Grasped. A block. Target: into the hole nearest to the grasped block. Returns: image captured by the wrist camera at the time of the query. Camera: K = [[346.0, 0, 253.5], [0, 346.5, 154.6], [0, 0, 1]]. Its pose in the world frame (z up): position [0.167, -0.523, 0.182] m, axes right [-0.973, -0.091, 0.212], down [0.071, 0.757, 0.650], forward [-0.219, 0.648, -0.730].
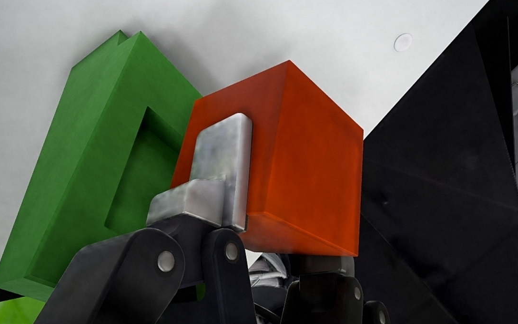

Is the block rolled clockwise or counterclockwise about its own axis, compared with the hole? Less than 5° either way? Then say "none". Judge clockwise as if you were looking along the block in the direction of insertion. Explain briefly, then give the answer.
Across its leading end, its midline runs from (212, 238) to (236, 127)
Matched to the hole, that would run from (206, 235) to (241, 131)
So it's rolled about 8° counterclockwise
Final answer: counterclockwise
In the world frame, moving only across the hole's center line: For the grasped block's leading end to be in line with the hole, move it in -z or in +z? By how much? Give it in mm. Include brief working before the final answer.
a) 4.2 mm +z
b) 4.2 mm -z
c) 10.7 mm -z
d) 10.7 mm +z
Move down in the image ≈ -0.3 mm, along [-0.23, 0.67, 0.71]
Move away from the camera ≈ -17.3 mm, along [-0.63, 0.46, -0.63]
z: -0.3 × 0.71 + -17.3 × -0.63 = 10.7 mm
Final answer: d
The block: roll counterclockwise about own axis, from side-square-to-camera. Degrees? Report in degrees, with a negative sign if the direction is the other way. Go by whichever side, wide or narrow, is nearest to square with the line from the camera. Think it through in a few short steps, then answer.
Across its leading end, its midline runs from (212, 238) to (236, 127)
Square to the camera, that would run from (235, 238) to (215, 120)
So it's rolled about 29° clockwise
Final answer: -29
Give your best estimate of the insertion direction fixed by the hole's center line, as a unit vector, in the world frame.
[0.74, 0.59, -0.31]
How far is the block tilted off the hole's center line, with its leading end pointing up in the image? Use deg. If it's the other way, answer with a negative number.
5
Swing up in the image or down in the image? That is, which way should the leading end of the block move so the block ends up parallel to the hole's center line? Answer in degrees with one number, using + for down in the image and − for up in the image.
5
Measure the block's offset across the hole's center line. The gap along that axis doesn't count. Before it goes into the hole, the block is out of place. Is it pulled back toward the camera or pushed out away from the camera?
Pushed out
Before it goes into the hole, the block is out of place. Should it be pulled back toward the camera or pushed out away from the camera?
Pulled back
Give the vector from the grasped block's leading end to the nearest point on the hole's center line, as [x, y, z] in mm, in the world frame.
[11.0, -8.2, 10.7]
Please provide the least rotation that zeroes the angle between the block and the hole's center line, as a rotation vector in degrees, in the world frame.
[7, -13, -8]
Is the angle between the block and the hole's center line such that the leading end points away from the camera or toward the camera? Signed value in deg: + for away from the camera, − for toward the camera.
15
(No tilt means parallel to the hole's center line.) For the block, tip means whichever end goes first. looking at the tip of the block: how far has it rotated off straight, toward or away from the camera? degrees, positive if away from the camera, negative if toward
+15°
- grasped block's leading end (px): (225, 178)
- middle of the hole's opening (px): (178, 193)
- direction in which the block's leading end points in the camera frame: [-0.72, 0.17, 0.67]
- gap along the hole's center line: 12.5 mm
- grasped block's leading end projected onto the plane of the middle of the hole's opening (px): (202, 186)
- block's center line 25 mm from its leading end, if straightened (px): (275, 162)
